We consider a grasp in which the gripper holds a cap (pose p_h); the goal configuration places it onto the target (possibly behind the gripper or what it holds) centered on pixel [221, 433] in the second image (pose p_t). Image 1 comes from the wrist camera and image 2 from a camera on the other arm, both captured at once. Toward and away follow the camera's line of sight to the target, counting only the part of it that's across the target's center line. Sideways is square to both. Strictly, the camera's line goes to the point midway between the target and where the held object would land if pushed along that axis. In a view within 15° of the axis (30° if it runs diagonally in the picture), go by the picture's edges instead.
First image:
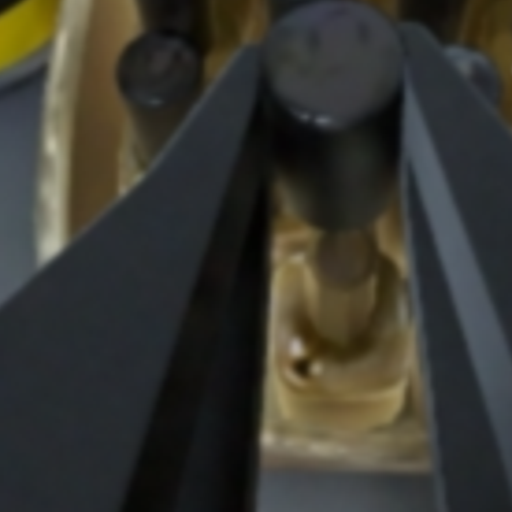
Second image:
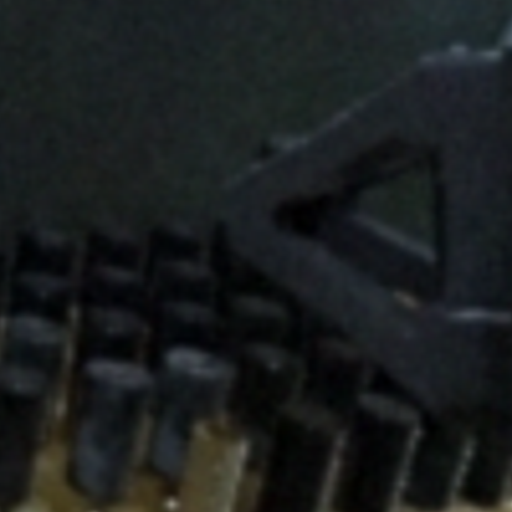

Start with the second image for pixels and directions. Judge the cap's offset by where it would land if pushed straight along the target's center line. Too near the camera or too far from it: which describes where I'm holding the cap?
Too near the camera.

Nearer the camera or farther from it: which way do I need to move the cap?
Farther from it.

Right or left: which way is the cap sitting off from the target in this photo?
right

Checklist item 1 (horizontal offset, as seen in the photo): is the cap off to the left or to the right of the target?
Right
